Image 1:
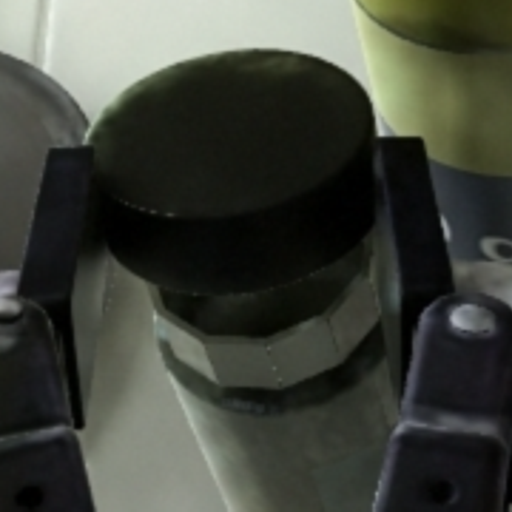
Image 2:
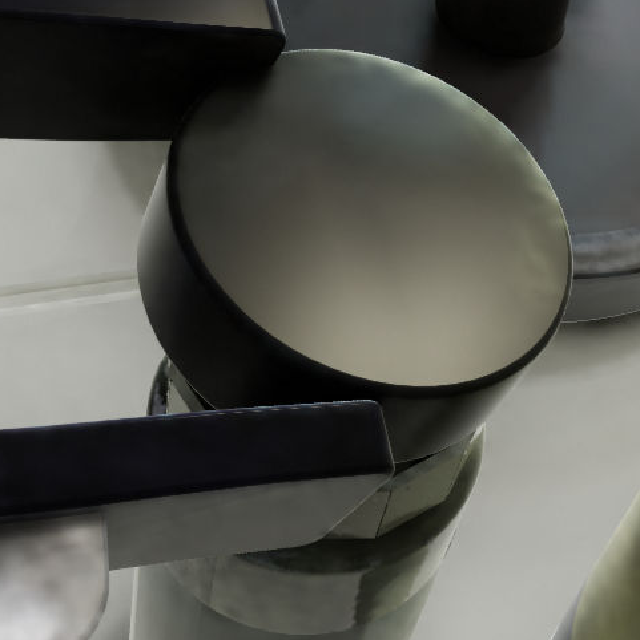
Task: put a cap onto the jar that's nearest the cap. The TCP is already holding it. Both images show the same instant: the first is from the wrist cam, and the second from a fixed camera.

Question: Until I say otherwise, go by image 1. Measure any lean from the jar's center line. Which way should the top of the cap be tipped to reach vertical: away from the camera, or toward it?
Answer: toward
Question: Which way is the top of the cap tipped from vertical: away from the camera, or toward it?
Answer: away
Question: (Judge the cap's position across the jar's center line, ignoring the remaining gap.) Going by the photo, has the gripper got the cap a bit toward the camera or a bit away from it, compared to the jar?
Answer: A bit toward the camera, 1.9 mm.
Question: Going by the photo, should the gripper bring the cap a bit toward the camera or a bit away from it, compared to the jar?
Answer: A bit away from the camera, 1.9 mm.
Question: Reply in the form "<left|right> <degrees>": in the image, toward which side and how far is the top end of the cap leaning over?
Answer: right 5
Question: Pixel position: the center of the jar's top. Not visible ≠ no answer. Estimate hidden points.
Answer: (257, 246)
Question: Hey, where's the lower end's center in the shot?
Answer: (241, 201)
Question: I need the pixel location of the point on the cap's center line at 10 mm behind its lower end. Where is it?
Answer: (229, 149)
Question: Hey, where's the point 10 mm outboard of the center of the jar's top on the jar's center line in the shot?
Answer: (243, 205)
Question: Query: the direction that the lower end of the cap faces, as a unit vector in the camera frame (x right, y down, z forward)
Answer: [0.21, 0.85, 0.47]
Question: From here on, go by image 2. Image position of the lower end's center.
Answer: (337, 286)
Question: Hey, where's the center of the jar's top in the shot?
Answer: (336, 348)
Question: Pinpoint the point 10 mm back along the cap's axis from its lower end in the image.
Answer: (367, 230)
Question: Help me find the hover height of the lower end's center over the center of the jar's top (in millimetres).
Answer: 13.0
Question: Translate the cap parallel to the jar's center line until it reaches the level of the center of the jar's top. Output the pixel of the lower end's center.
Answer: (322, 353)
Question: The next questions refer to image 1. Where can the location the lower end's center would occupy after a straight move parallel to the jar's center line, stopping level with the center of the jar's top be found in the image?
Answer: (259, 255)
